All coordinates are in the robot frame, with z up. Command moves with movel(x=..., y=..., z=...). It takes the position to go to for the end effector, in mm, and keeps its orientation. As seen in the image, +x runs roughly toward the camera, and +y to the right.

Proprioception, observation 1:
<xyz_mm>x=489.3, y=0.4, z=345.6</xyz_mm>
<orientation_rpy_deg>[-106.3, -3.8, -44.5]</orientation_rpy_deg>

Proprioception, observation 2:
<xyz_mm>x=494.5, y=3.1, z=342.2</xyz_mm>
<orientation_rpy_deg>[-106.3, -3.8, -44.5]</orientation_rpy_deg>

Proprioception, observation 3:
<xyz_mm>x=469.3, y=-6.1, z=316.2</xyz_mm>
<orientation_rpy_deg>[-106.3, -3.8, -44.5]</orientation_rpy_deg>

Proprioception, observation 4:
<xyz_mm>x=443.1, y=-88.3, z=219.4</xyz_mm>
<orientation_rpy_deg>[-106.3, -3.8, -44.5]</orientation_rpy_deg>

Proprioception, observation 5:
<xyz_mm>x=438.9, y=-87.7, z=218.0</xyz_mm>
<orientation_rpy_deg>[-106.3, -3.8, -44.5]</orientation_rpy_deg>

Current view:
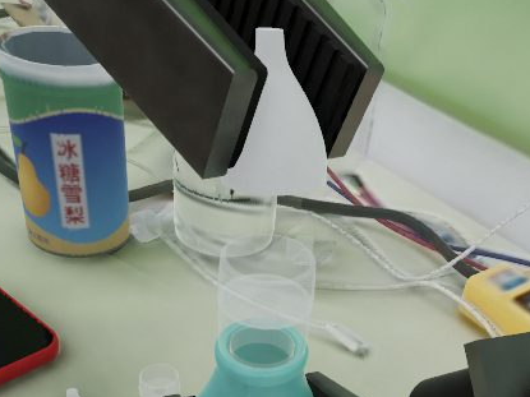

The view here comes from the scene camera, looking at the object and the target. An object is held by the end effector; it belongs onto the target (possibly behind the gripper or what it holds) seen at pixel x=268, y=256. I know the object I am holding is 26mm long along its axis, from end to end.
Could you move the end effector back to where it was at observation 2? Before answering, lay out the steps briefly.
Now at x=438.9, y=-87.7, z=218.0
Move by x=55.6, y=90.8, z=124.2
x: 438.9 + 55.6 = 494.5
y: -87.7 + 90.8 = 3.1
z: 218.0 + 124.2 = 342.2
Answer: movel(x=494.5, y=3.1, z=342.2)

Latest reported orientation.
[-106.3, -3.8, -44.5]

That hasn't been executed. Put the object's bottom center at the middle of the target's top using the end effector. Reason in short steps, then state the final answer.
Now at x=438.9, y=-87.7, z=218.0
Move by x=0.3, y=0.3, z=-16.9
x: 438.9 + 0.3 = 439.2
y: -87.7 + 0.3 = -87.4
z: 218.0 - 16.9 = 201.1
Answer: movel(x=439.2, y=-87.4, z=201.1)
